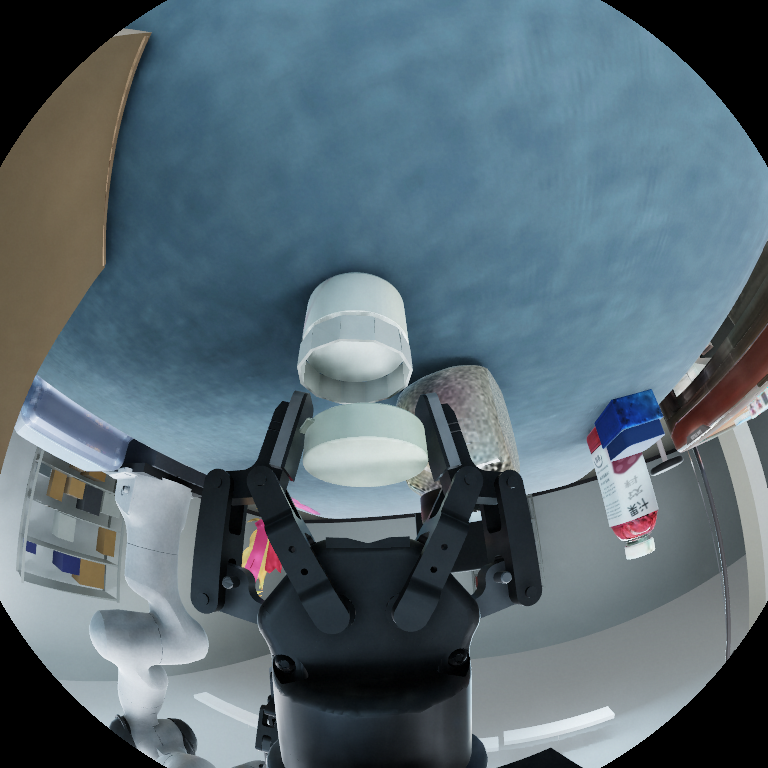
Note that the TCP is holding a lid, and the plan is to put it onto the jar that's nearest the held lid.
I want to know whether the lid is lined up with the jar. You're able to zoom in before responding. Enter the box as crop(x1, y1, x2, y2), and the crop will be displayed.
crop(260, 290, 500, 530)
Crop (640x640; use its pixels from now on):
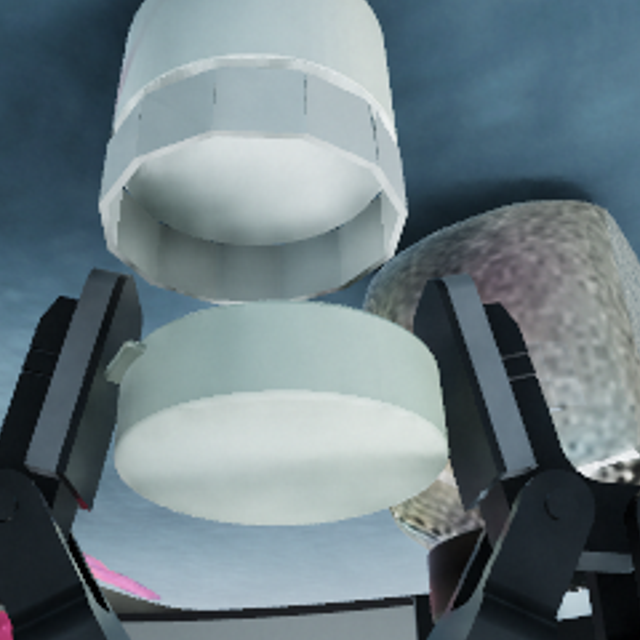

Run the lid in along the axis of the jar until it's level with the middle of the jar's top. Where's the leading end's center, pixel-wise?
[277, 275]

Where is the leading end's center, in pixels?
[279, 387]

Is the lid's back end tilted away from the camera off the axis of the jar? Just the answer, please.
no

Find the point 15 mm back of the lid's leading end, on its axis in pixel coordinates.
[281, 468]

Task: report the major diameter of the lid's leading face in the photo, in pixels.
315 px

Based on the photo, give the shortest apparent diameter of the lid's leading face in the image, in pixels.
153 px

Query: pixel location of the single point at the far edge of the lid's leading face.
[278, 451]

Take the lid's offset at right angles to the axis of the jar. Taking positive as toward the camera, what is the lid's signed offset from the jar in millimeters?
-14.2 mm

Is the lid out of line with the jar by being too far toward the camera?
No

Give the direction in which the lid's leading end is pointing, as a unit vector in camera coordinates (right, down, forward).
[-0.05, -0.79, 0.61]

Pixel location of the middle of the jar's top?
[252, 231]

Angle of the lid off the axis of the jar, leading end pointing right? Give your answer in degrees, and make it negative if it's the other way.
0

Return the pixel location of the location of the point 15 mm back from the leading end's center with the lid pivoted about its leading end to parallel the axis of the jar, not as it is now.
[281, 471]

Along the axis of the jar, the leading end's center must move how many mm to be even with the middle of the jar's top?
22.2 mm
